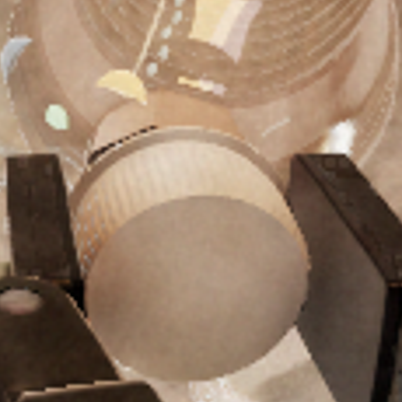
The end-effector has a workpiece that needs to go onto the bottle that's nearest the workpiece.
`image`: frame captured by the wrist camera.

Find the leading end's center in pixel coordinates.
(174, 231)

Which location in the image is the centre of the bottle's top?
(160, 206)

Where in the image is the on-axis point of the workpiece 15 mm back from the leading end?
(194, 290)

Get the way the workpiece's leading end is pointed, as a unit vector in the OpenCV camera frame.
[0.00, -0.48, 0.88]

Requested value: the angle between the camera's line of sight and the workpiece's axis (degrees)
30°

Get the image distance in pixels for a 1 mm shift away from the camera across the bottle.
6.3

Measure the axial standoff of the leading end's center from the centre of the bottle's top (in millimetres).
7 mm

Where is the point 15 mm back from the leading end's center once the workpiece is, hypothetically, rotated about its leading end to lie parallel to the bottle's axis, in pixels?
(160, 293)

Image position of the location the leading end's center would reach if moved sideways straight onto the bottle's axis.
(154, 232)

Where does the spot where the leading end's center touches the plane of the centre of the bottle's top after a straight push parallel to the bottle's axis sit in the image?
(180, 205)

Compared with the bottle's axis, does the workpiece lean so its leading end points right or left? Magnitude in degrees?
left, 15°

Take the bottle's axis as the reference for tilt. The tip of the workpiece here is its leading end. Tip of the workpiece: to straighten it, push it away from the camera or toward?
Toward

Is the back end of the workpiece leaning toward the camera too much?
Yes

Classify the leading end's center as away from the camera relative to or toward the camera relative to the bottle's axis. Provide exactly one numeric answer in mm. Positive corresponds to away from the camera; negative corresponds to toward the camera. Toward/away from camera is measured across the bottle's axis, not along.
-1

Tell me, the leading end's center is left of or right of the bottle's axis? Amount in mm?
right, 3 mm

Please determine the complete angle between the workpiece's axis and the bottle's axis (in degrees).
16°
